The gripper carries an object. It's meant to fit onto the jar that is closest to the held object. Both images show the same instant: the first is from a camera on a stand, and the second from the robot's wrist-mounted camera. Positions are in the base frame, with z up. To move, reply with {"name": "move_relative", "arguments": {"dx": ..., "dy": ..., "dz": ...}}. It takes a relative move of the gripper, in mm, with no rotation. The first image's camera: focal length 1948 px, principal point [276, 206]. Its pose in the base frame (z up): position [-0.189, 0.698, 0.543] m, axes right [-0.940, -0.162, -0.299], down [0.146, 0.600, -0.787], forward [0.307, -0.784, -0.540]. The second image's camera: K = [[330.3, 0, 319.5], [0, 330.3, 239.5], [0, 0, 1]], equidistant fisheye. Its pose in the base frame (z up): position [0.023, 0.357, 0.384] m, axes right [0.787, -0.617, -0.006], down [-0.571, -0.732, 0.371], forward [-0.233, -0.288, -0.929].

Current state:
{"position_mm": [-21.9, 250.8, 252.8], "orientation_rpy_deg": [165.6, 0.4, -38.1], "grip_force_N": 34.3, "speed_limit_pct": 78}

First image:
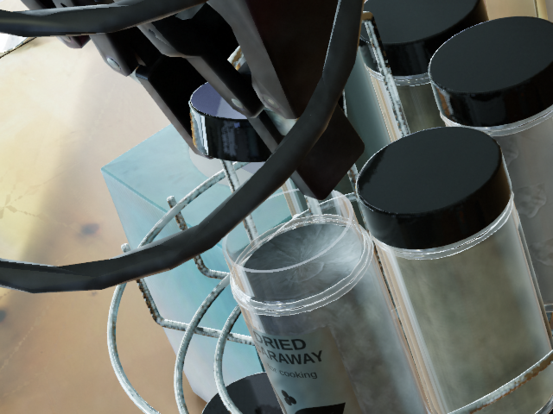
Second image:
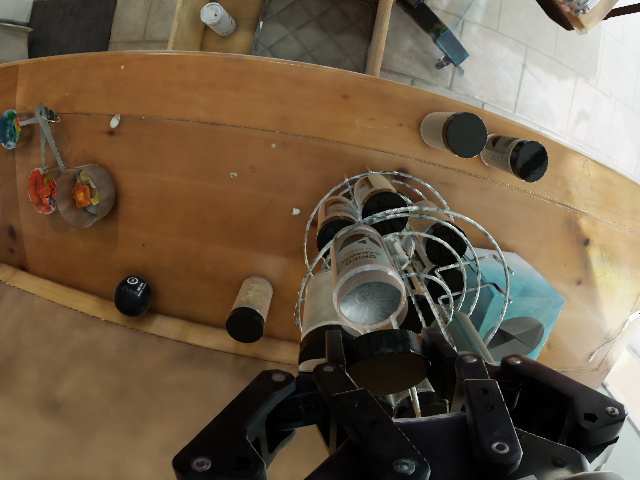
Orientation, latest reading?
[165.6, 0.4, -38.1]
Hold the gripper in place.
{"name": "move_relative", "arguments": {"dx": 0.0, "dy": 0.0, "dz": 0.0}}
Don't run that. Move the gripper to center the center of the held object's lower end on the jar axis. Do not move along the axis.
{"name": "move_relative", "arguments": {"dx": 3.0, "dy": 6.6, "dz": 0.0}}
